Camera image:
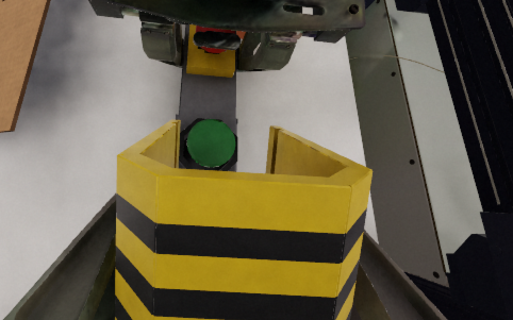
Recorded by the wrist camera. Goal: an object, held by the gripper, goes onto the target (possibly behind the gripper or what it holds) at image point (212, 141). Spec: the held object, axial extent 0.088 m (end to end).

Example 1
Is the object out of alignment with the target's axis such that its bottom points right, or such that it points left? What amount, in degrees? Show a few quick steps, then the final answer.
Bottom at (222, 166)
50 mm back along its center line: (229, 210)
If it were straight, that would be at (245, 152)
The difference has a component of 15.1 px left
At about 2.77 px/mm, that's 15.1 / 2.77 = 5.5 mm
Its back end leans asin(5.5 / 50) = 6° that way, so its bottom points right
So: Right, 6 degrees

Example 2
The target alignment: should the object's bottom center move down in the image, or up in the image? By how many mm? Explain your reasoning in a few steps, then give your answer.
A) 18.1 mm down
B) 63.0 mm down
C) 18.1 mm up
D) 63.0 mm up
Bottom at (222, 166), target at (212, 141)
Gap along the axis ≈ 18.1 mm
Pushed straight on, it lands at (217, 169)
Its miss has a component of 28.0 px down in the image
Scale that way ≈ 1.55 px/mm
Offset = 28.0 / 1.55 = 18.1 mm
So: C

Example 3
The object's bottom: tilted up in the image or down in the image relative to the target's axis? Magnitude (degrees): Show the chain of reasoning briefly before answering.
Bottom at (222, 166)
50 mm back along its center line: (229, 210)
If it were straight, that would be at (245, 152)
The difference has a component of 57.2 px down in the image
At about 2.9 px/mm, that's 57.2 / 2.9 = 19.7 mm
Its back end leans asin(19.7 / 50) = 23° that way, so its bottom points up in the image
So: Up, 23 degrees

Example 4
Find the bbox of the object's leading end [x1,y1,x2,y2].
[167, 119, 278, 212]

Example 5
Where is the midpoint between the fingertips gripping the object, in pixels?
(226, 186)

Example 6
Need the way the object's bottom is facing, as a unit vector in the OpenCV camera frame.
[0.00, -0.13, 0.99]

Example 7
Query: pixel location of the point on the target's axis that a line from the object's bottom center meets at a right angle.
(215, 135)
